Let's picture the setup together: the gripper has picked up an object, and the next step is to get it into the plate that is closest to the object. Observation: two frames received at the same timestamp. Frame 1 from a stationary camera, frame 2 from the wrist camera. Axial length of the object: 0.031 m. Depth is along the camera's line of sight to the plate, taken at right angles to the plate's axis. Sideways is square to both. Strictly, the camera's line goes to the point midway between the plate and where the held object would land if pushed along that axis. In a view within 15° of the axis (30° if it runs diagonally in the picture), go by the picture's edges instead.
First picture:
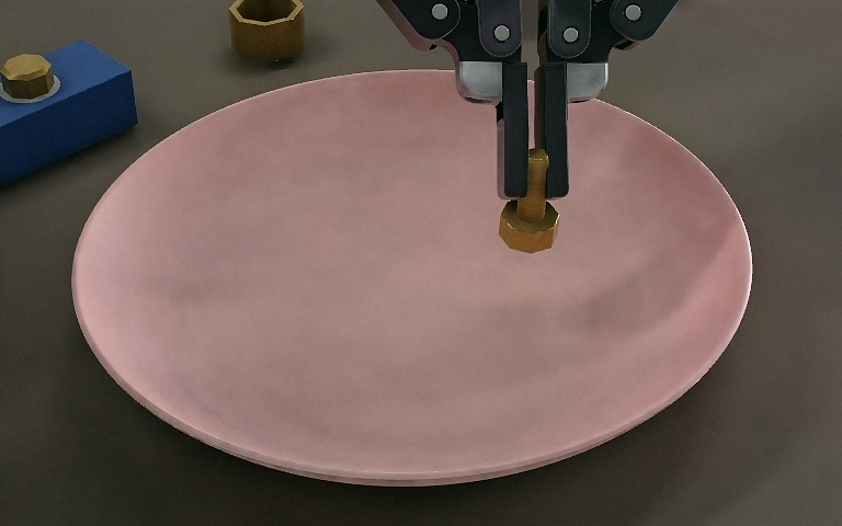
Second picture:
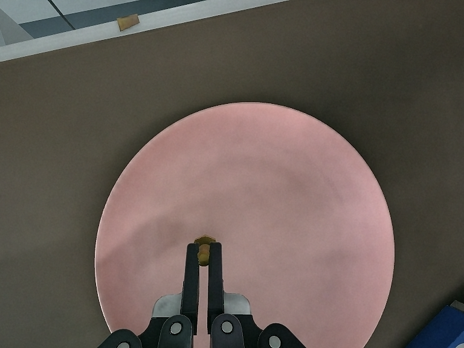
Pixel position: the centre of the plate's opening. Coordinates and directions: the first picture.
(409, 243)
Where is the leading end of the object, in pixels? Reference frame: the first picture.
(527, 238)
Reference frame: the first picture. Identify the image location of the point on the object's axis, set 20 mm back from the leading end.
(533, 184)
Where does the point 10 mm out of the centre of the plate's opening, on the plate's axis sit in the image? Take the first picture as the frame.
(408, 215)
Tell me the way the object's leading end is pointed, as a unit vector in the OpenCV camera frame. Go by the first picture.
[-0.05, 0.76, 0.65]
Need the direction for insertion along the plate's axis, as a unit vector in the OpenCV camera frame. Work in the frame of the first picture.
[0.01, 0.80, 0.60]
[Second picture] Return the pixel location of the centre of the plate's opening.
(258, 252)
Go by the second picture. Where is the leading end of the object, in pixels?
(205, 248)
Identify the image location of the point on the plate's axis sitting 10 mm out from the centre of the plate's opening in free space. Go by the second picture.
(262, 256)
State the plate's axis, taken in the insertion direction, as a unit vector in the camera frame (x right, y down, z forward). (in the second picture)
[-0.14, 0.05, 0.99]
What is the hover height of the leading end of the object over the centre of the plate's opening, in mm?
3
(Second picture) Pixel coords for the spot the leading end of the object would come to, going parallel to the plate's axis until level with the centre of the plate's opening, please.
(205, 247)
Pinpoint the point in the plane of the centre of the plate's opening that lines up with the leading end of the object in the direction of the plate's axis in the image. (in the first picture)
(527, 246)
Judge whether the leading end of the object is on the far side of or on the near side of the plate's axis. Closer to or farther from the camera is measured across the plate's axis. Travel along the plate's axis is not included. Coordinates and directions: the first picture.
Near side
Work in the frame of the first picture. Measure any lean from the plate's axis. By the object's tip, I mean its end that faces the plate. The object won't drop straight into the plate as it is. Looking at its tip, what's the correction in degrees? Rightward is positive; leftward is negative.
+3°
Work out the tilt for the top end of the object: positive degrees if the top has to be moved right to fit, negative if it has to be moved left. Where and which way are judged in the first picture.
-3°
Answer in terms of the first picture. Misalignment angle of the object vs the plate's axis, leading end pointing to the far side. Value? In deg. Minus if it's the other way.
4
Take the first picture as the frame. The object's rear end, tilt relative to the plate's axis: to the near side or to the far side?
Near side
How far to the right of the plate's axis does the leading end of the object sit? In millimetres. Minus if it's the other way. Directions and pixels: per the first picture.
35
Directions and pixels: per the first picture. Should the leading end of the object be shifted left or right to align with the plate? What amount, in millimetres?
35 mm left
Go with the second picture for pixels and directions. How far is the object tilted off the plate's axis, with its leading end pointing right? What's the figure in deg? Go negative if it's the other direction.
1
